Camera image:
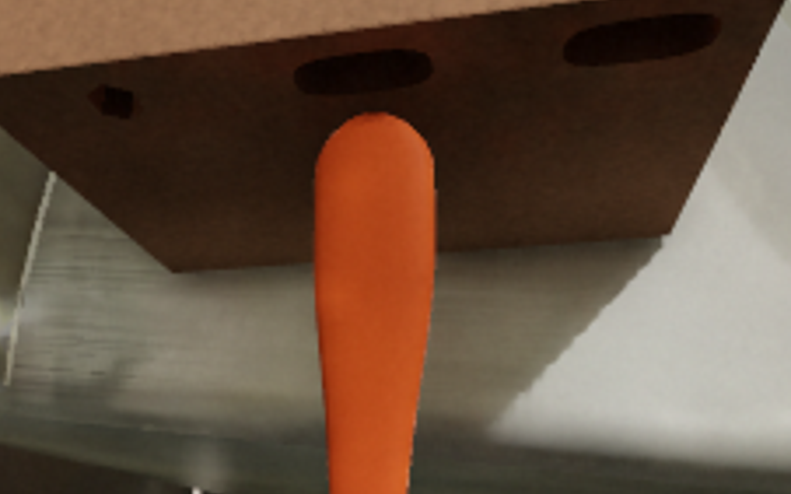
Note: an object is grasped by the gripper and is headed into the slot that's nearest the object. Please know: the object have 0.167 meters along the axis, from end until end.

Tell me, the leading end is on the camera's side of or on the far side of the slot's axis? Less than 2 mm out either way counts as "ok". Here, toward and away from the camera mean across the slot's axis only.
far side
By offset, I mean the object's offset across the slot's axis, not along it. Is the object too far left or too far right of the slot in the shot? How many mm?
Right, 2 mm
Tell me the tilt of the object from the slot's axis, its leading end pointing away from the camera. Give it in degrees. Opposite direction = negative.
-7
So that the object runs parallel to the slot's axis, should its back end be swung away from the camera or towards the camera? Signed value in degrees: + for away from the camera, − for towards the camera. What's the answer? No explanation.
-7
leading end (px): [373, 120]
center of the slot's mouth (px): [362, 73]
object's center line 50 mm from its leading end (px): [374, 381]
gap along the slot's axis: 7 mm
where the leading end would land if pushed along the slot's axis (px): [373, 89]
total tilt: 7 deg
